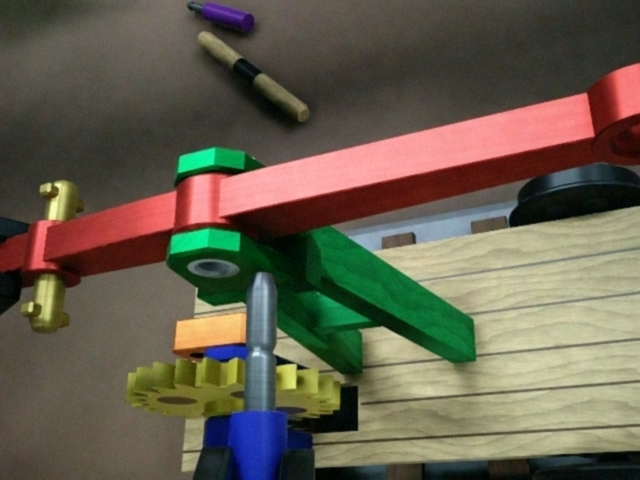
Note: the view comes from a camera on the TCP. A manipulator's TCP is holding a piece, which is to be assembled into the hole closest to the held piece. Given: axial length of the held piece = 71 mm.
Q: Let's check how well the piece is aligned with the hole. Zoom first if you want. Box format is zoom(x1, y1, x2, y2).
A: zoom(100, 200, 340, 440)
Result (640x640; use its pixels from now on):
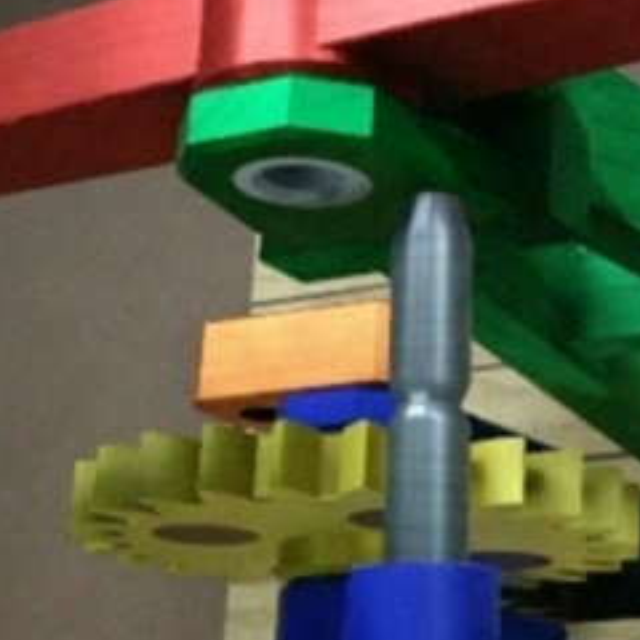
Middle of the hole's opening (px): [302, 181]
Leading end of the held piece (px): [433, 199]
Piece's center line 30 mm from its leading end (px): [426, 550]
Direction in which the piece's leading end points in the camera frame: [0.00, -0.96, 0.29]
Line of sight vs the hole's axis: 69°
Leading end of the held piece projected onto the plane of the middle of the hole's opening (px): [433, 185]
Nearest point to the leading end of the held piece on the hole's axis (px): [301, 195]
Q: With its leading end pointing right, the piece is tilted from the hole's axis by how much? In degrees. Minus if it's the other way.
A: -1
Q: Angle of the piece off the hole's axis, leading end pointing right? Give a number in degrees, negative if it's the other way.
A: -1
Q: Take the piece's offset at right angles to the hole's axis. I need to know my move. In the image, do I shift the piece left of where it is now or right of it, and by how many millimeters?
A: Left of it, 11.3 mm
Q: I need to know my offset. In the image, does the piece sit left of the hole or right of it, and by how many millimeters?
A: Right of it, 11.3 mm
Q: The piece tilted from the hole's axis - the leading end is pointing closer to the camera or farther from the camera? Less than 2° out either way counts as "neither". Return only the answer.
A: Closer
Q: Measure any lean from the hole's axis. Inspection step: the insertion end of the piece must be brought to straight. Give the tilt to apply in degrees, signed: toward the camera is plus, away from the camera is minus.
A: -6°
